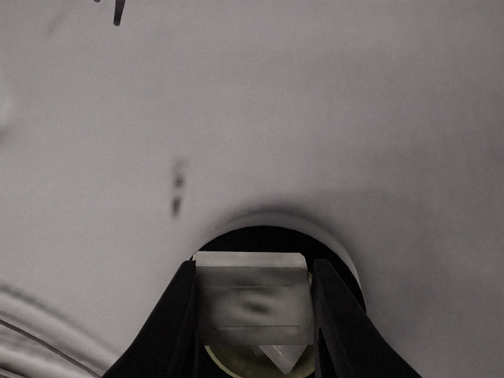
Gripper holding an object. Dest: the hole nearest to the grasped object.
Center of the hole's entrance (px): [266, 323]
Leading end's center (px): [255, 289]
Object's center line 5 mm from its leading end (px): [255, 299]
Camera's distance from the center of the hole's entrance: 15.9 cm
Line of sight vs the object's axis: 27°
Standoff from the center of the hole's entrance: 0.022 m
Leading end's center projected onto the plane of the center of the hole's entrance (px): [263, 262]

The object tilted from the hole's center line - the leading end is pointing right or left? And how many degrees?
Left, 8°

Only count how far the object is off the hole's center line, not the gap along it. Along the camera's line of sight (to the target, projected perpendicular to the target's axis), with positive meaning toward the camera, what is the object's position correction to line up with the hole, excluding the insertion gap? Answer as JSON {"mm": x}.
{"mm": -17}

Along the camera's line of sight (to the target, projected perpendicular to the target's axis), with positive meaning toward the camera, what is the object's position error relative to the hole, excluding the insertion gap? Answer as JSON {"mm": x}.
{"mm": 17}

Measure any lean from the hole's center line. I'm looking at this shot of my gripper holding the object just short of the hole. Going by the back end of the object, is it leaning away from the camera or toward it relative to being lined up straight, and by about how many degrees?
Away from the camera, 6°

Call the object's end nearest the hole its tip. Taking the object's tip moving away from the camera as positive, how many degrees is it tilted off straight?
-6°
